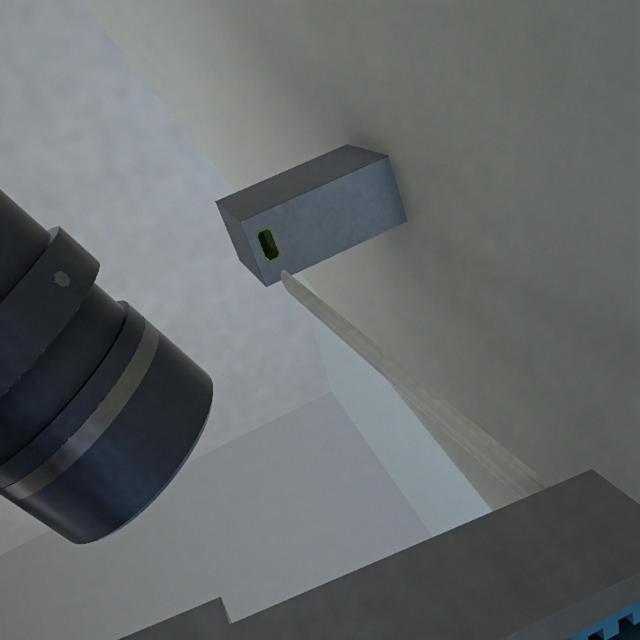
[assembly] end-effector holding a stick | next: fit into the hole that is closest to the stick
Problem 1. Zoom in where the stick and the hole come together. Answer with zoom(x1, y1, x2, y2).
zoom(240, 220, 350, 330)
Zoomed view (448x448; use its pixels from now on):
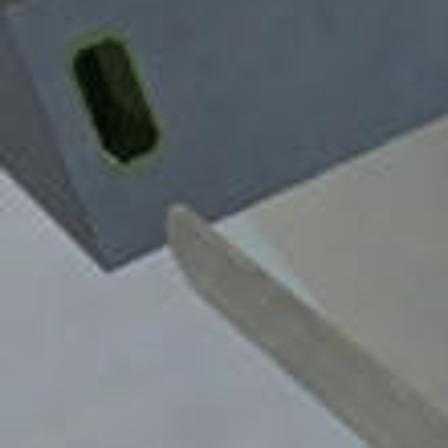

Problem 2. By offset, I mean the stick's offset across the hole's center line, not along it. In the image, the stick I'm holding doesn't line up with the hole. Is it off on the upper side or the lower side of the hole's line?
lower

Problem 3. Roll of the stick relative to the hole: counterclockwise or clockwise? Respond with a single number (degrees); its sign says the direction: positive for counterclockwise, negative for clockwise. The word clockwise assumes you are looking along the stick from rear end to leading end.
-4

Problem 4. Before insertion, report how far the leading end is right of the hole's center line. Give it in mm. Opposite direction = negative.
-2.6
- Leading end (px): (178, 239)
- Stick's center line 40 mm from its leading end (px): (388, 418)
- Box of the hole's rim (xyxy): [72, 39, 158, 162]
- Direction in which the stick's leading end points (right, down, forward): [-0.36, -0.32, 0.88]
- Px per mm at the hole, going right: 12.2
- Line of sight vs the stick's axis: 24 degrees
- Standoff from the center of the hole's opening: 24.5 mm
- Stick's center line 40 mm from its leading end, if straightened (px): (380, 421)
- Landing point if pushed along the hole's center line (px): (85, 156)
